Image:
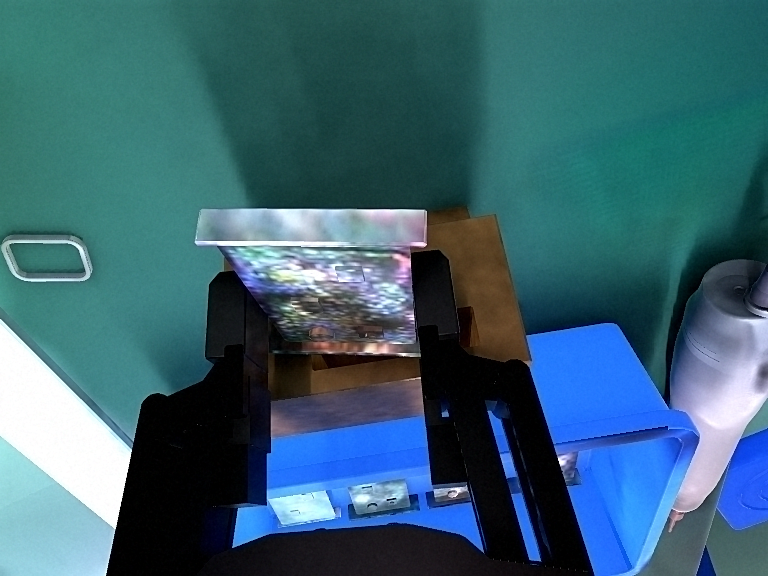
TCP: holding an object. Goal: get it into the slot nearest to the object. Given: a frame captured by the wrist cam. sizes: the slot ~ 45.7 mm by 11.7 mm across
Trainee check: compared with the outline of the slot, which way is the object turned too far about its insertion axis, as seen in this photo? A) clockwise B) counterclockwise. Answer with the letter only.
A

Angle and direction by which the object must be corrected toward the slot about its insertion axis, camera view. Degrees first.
10° counterclockwise

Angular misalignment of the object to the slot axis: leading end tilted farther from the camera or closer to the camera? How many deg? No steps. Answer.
4 degrees farther

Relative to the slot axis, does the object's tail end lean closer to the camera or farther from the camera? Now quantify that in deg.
4 degrees closer

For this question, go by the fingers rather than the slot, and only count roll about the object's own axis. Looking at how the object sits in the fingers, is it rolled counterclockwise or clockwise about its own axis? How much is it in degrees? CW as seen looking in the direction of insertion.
7 degrees clockwise

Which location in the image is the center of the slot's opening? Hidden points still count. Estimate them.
(393, 338)

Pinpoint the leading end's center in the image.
(351, 335)

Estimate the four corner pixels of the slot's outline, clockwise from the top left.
(309, 331), (472, 305), (480, 345), (312, 371)

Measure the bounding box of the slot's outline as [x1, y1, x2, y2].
[309, 305, 480, 371]

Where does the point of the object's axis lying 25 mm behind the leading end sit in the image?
(339, 302)

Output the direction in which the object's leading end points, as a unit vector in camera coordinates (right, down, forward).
[0.07, 0.37, 0.93]

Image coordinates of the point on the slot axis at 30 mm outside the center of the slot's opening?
(383, 290)

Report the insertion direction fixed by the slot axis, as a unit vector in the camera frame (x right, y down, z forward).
[0.09, 0.43, 0.90]

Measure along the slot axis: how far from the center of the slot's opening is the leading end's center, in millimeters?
5.1 mm

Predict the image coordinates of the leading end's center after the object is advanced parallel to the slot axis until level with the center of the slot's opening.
(354, 342)
